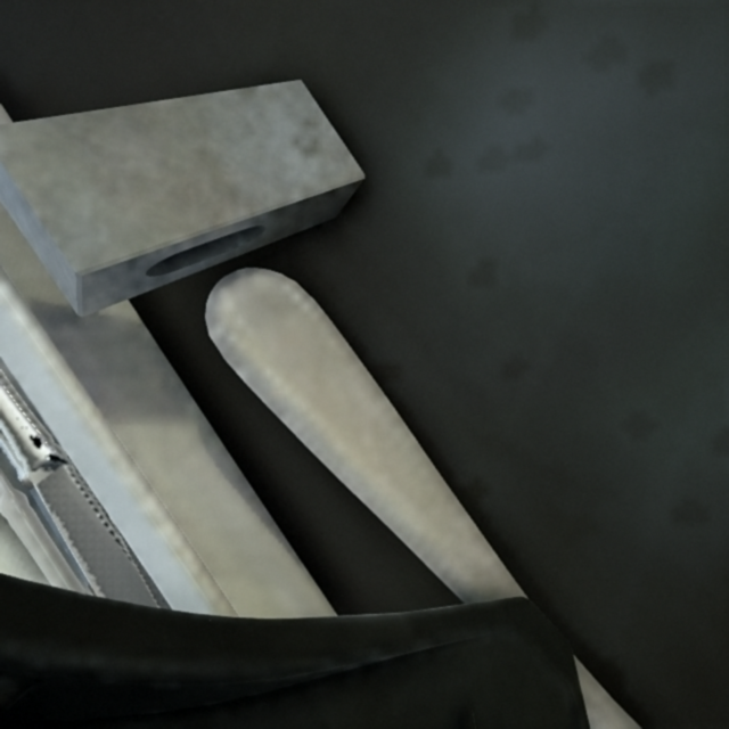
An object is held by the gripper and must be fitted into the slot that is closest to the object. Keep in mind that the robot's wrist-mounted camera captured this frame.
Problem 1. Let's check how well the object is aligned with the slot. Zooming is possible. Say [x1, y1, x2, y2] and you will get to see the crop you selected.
[130, 200, 570, 640]
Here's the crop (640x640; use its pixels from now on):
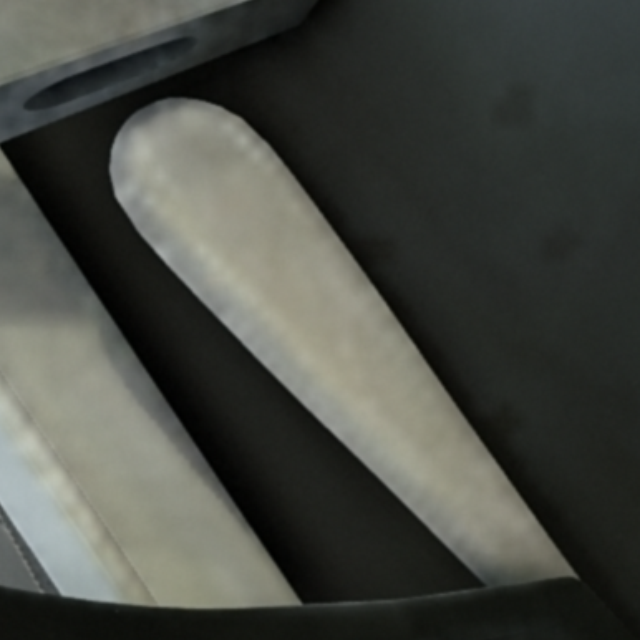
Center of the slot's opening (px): (117, 71)
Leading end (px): (144, 109)
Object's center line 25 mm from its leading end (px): (275, 265)
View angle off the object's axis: 71°
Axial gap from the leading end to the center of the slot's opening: 2.3 mm
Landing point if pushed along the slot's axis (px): (133, 93)

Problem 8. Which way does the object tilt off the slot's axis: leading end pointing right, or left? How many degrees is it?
6° left

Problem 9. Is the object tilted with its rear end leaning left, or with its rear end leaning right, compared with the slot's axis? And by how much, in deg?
6° right

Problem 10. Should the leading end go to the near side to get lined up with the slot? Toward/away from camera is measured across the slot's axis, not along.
Yes

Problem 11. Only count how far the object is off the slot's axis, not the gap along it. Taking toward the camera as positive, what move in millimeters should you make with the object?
8.8 mm

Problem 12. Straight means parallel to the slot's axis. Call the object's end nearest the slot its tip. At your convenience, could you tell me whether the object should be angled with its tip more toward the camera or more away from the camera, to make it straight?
Toward

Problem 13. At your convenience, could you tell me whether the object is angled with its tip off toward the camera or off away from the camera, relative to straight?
Away
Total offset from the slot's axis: 8.8 mm
